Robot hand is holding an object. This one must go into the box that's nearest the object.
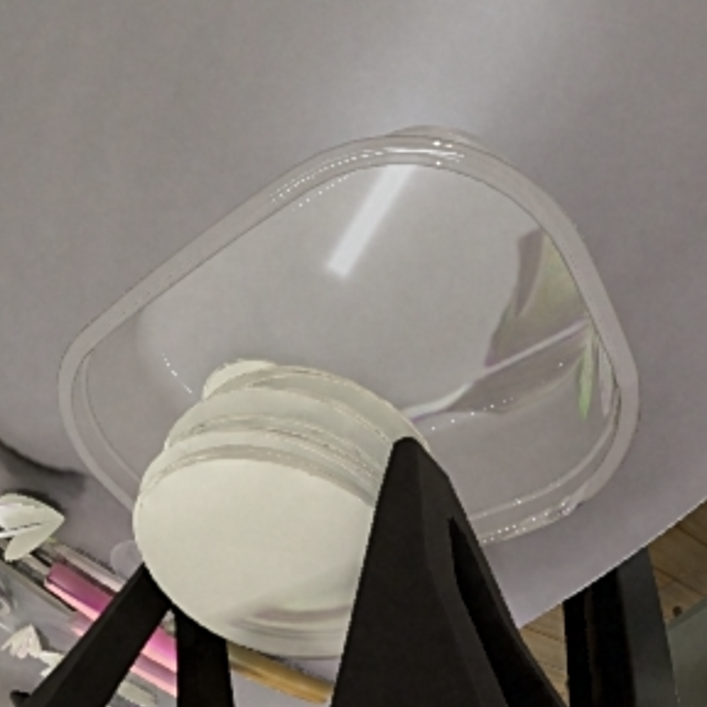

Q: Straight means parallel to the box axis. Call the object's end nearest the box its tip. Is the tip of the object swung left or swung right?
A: It's swung right.

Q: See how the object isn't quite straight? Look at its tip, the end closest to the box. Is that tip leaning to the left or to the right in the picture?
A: Right

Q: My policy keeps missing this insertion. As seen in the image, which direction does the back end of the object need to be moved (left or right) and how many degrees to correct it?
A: Right, 1.8 degrees

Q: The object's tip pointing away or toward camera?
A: away

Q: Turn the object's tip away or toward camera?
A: toward

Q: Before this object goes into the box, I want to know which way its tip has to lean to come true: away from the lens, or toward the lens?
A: Toward the lens
